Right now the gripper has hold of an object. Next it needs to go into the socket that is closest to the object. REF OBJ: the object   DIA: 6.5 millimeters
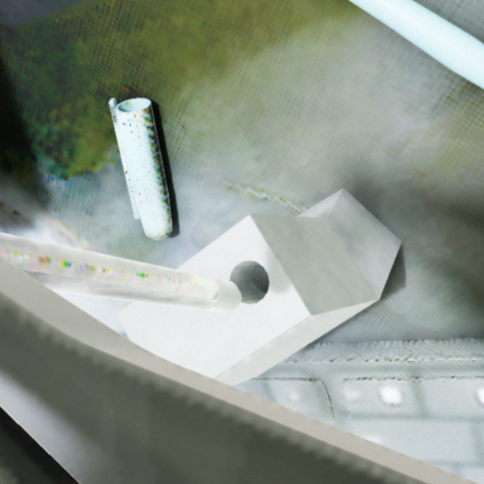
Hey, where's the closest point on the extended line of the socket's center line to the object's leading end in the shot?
x=194, y=288
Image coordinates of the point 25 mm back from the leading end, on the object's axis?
x=172, y=287
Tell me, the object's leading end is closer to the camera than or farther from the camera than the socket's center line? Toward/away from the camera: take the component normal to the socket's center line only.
Closer
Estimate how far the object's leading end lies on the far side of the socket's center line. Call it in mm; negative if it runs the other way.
-8.3
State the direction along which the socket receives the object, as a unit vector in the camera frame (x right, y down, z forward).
[0.49, -0.04, 0.87]
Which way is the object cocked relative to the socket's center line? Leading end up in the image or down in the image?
Down
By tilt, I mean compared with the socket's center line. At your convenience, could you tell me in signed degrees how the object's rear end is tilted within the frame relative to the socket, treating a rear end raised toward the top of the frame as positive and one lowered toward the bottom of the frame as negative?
+8°
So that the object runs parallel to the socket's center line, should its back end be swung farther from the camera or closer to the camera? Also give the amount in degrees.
3° farther
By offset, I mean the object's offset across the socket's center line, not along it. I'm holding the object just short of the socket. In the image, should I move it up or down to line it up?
up
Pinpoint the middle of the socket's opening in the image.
x=249, y=282
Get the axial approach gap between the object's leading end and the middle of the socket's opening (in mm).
27.1
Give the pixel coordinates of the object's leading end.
x=231, y=297
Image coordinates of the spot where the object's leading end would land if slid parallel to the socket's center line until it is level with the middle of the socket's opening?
x=282, y=289
